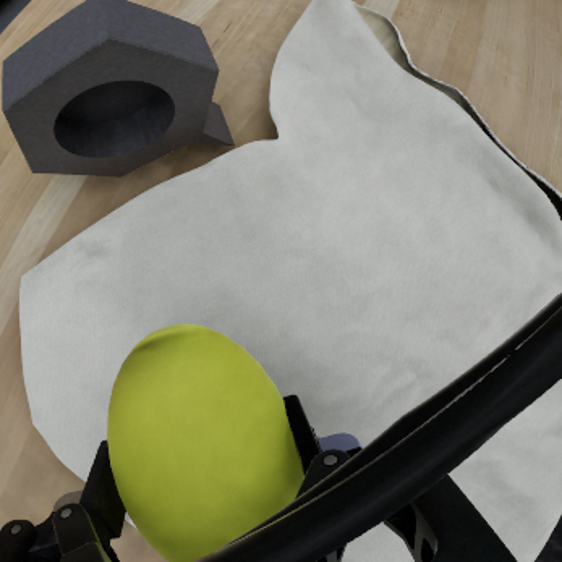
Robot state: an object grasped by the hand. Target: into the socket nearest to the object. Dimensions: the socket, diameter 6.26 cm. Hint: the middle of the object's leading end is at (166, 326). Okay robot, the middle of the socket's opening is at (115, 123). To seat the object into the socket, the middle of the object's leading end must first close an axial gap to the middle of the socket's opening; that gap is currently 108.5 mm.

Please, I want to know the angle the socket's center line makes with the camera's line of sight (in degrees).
52 degrees

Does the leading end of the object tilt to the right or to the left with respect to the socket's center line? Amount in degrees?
Left, 1 degree

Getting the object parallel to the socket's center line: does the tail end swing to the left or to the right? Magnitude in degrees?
Left, 1 degree

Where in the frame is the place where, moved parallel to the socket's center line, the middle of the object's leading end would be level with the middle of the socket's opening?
(113, 105)

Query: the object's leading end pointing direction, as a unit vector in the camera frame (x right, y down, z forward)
[-0.28, -0.95, 0.12]

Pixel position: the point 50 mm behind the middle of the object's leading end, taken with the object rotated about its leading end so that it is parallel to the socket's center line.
(201, 450)

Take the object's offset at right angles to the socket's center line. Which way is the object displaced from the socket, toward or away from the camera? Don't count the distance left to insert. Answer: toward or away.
toward

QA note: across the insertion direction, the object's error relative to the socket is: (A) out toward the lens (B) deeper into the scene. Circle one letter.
A

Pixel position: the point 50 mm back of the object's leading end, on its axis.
(203, 450)
